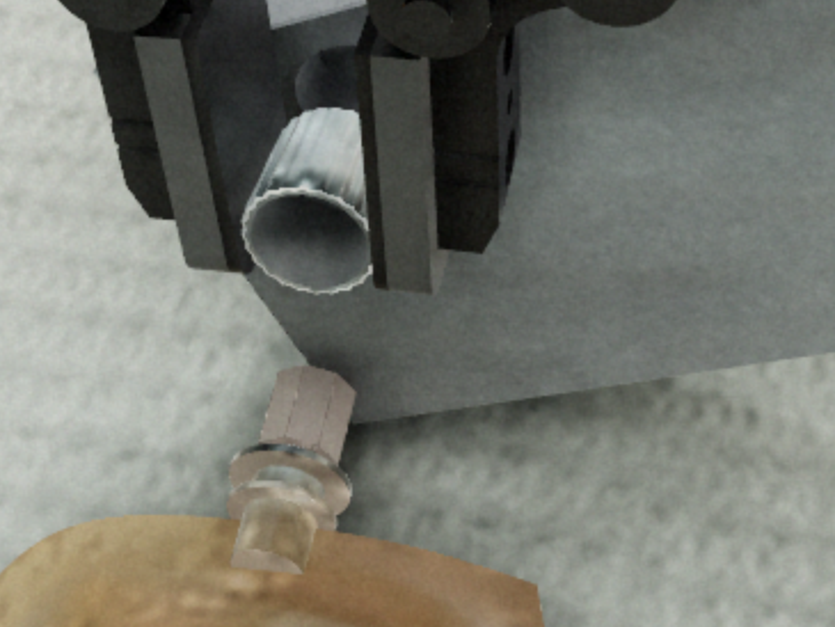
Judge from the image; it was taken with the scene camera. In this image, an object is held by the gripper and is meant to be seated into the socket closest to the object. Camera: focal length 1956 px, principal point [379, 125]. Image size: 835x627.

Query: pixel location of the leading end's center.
[342, 155]
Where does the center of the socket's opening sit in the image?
[362, 99]
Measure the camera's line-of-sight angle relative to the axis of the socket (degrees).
45 deg
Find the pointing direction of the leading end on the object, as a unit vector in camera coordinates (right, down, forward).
[0.22, -0.60, 0.77]
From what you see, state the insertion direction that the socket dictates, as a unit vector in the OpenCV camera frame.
[0.23, -0.67, 0.70]
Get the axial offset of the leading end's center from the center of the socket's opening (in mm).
10 mm
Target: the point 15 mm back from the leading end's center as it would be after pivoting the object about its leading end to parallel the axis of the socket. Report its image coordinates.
[309, 247]
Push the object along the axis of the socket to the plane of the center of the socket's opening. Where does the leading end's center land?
[361, 99]
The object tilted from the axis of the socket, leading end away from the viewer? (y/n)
Yes
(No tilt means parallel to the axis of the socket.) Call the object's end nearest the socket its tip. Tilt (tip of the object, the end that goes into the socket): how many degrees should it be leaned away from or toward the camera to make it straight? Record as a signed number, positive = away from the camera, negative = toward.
-6°
